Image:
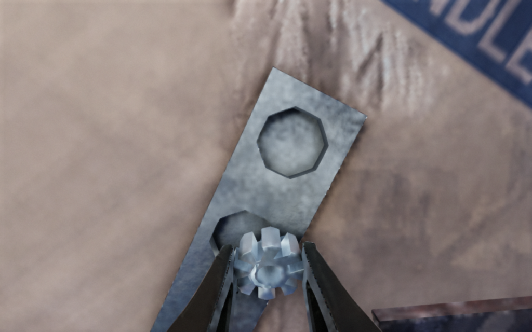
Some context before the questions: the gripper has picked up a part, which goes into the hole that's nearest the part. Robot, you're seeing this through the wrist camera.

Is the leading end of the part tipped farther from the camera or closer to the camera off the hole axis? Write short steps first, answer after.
If it were straight, the part would be seen about 31° from end-on
It's seen about 45° from end-on
Its rear end leans 45 - 31 = 14° farther from the camera, so its leading end points closer to the camera
Final answer: Closer
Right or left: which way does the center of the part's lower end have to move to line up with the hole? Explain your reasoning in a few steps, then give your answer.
Leading end at (268, 253), hole at (243, 242)
Gap along the axis ≈ 5.0 mm
Pushed straight in, it lands at (267, 247)
Its miss has a component of 24.2 px right
Scale that way ≈ 2.01 px/mm
Offset = 24.2 / 2.01 = 12.0 mm
Final answer: Left
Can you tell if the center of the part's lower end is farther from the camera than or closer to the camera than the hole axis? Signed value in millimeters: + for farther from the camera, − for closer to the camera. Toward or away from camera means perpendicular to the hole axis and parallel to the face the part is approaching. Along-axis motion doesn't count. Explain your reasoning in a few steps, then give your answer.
Leading end at (268, 253), hole at (243, 242)
Gap along the axis ≈ 5.0 mm
Pushed straight in, it lands at (267, 247)
Its miss has a component of 4.9 px farther from the camera
Scale that way ≈ 1.87 px/mm
Offset = 4.9 / 1.87 = 2.6 mm
Final answer: 2.6
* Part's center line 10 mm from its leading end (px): (269, 271)
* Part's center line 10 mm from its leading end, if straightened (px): (269, 266)
